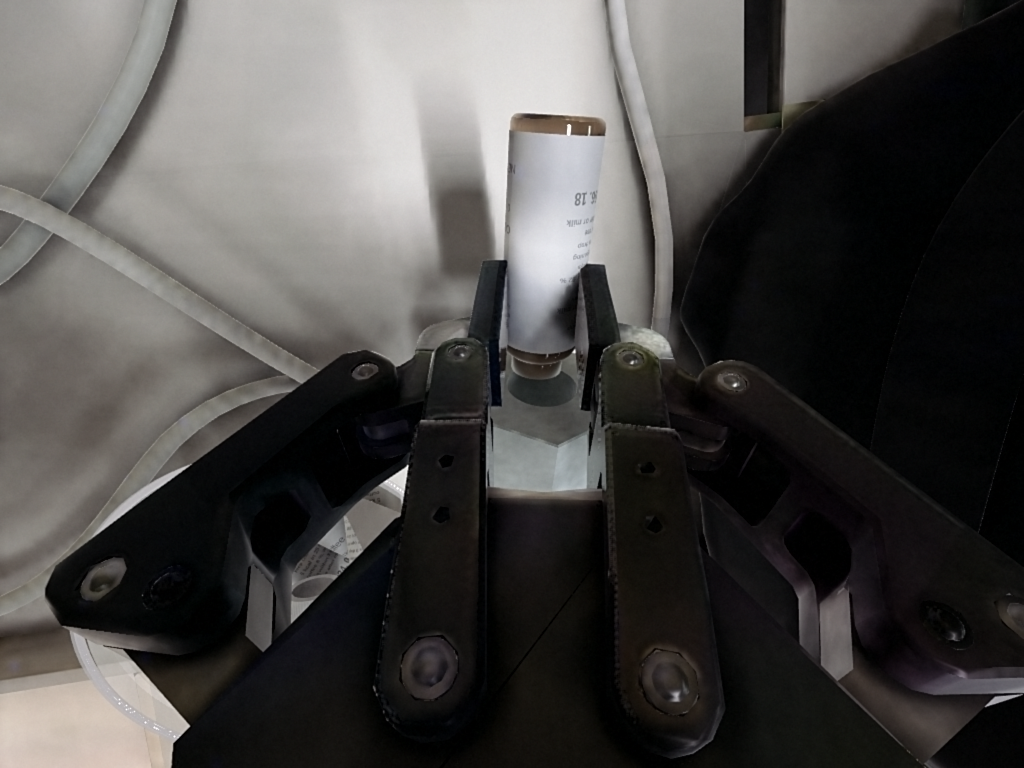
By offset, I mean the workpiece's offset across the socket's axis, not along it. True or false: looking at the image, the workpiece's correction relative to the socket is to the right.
True

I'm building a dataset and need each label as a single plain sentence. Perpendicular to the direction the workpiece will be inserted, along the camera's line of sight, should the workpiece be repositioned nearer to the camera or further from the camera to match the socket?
It should be repositioned further from the camera.

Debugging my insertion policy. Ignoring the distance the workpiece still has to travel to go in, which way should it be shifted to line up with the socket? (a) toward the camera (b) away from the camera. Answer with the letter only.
b

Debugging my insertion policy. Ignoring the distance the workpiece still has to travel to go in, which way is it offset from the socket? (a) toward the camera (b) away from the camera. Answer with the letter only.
a

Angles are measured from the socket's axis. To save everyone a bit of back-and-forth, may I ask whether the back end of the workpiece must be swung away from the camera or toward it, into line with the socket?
Toward
